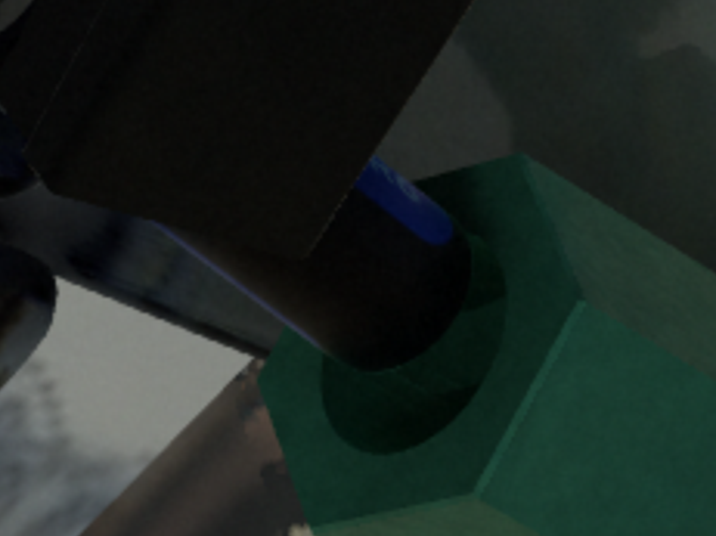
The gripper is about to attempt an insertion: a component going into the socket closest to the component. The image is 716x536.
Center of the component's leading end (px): x=401, y=294
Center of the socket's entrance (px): x=412, y=340
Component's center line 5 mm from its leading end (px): x=362, y=263
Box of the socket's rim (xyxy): [320, 228, 506, 454]
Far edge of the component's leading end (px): x=347, y=261
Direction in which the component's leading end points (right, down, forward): [0.65, 0.48, 0.59]
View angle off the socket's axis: 49°
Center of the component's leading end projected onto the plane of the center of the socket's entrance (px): x=423, y=307
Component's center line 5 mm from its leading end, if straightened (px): x=357, y=267
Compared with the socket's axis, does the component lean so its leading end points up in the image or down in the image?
Down
